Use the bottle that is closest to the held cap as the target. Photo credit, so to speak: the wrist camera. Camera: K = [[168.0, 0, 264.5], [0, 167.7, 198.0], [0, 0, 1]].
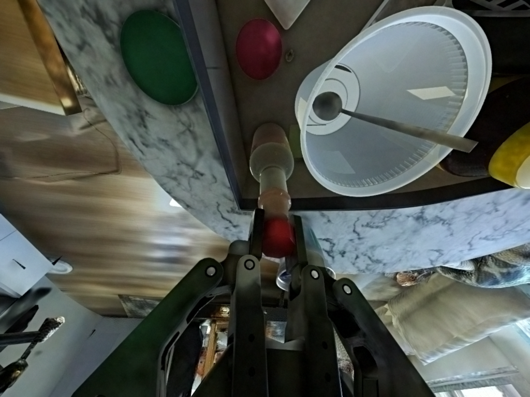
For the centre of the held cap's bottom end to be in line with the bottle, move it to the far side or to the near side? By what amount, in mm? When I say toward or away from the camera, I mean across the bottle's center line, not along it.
near side, 8 mm
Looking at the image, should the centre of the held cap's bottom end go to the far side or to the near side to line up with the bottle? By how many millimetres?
near side, 8 mm
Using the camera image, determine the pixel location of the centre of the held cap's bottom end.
(276, 230)
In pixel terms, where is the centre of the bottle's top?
(275, 220)
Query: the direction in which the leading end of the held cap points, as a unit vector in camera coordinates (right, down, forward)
[0.00, -0.60, 0.80]
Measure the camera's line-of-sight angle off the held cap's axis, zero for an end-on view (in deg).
48°
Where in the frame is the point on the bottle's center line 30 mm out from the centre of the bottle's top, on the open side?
(278, 258)
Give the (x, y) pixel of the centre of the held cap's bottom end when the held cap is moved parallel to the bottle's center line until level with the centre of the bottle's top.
(276, 228)
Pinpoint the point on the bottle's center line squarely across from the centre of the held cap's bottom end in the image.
(275, 223)
